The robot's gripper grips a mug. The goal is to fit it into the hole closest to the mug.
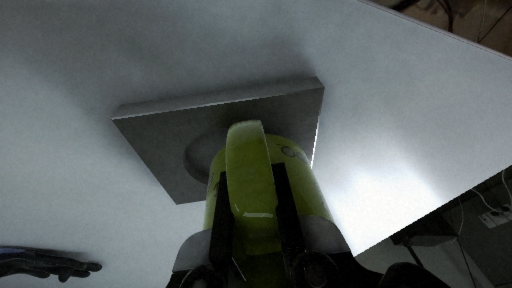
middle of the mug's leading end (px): [259, 172]
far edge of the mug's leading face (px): [259, 200]
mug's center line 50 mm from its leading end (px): [267, 229]
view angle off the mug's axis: 49°
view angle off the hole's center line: 49°
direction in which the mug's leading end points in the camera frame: [-0.09, -0.64, 0.76]
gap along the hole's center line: 24 mm
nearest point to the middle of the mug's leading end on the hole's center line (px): [229, 183]
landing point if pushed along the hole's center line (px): [256, 152]
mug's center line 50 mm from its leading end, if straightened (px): [268, 230]
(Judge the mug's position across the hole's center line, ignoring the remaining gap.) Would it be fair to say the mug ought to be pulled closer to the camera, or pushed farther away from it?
pushed
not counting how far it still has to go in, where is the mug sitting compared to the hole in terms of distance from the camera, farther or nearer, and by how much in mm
nearer, 11 mm
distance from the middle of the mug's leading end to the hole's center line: 30 mm
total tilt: 3°
